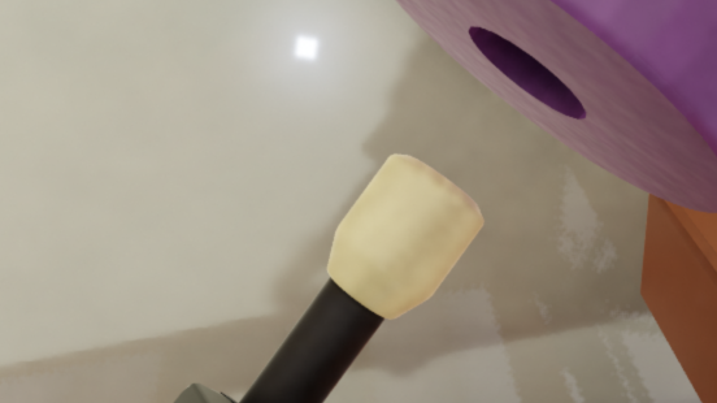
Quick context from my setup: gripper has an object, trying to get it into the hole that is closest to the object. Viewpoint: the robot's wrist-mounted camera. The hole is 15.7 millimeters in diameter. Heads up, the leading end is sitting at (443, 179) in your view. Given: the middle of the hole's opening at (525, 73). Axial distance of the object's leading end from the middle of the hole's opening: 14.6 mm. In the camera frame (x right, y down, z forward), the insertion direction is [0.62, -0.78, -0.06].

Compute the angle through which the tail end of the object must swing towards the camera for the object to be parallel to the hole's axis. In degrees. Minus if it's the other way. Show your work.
If it were straight, the object would be seen about 90° from end-on
It's seen about 85° from end-on
Its tail end leans 90 - 85 = 5° towards the camera, so its leading end points away from the camera
Answer: -5
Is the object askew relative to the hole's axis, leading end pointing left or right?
Left
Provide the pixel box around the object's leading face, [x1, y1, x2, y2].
[397, 145, 490, 213]
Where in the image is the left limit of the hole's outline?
(468, 29)
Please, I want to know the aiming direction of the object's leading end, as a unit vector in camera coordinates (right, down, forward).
[0.59, -0.80, 0.04]
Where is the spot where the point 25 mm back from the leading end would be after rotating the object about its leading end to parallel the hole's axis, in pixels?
(303, 352)
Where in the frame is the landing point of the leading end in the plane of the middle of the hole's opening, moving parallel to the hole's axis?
(527, 75)
